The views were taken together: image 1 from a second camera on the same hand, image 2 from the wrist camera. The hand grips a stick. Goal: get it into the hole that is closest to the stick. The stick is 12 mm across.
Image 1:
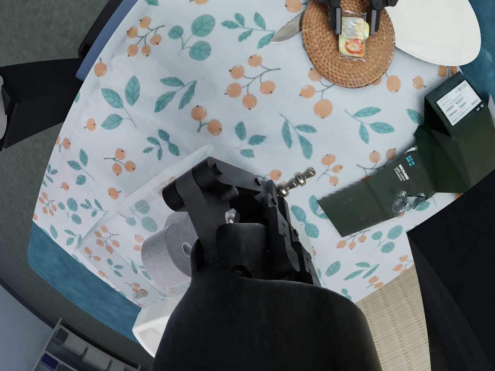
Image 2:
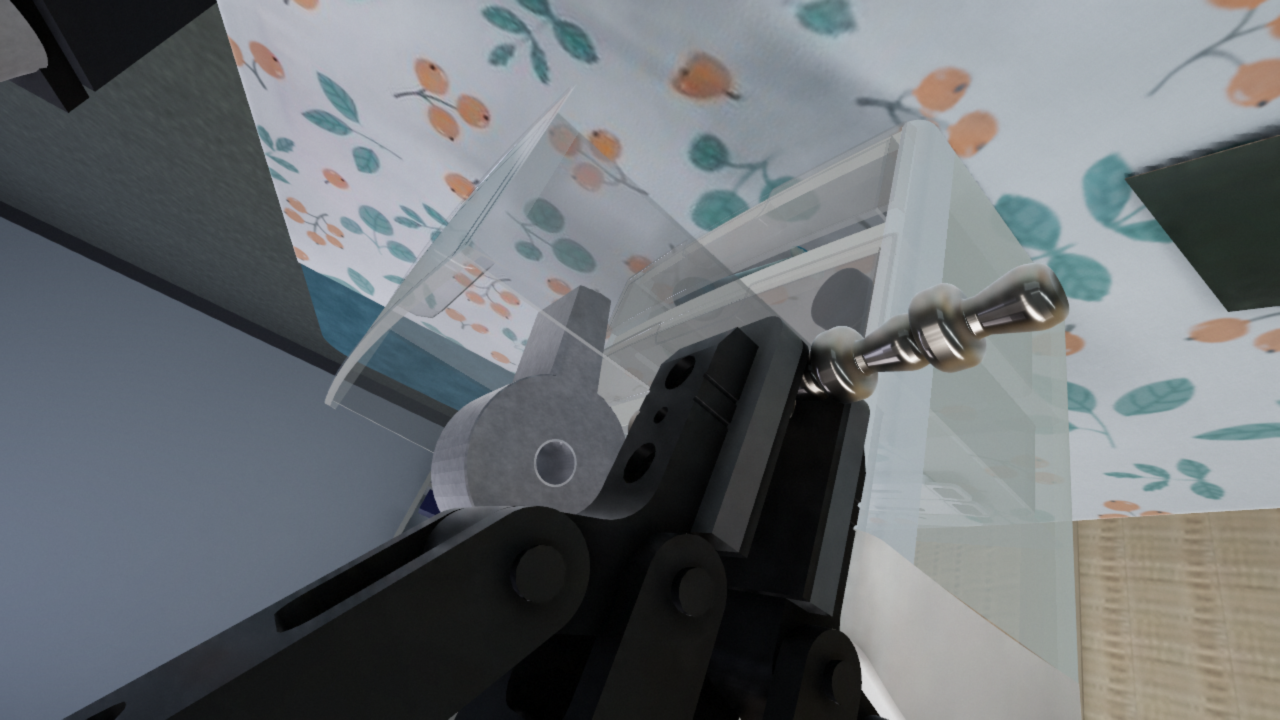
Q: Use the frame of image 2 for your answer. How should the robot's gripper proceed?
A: Swing the stick's rear end 7° toward the bottom of the picture and 4° nearer to the camera, pivoting on its leading end. Shift the stick 3.6 mm toward the bottom of the picture and 2.3 mm further from the camera. Then slide it straight in.
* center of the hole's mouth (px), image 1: (187, 249)
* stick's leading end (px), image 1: (230, 222)
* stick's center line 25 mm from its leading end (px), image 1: (256, 206)
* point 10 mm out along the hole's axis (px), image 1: (195, 245)
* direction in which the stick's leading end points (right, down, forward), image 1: [-0.83, 0.54, 0.15]
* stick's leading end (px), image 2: (645, 435)
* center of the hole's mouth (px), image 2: (555, 462)
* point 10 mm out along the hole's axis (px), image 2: (571, 460)
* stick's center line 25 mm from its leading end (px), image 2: (727, 406)
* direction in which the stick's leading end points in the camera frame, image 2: [-0.62, 0.32, 0.72]
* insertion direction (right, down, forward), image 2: [-0.58, 0.21, 0.79]
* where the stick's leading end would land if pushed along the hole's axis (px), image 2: (547, 451)
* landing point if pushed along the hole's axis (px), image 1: (185, 245)
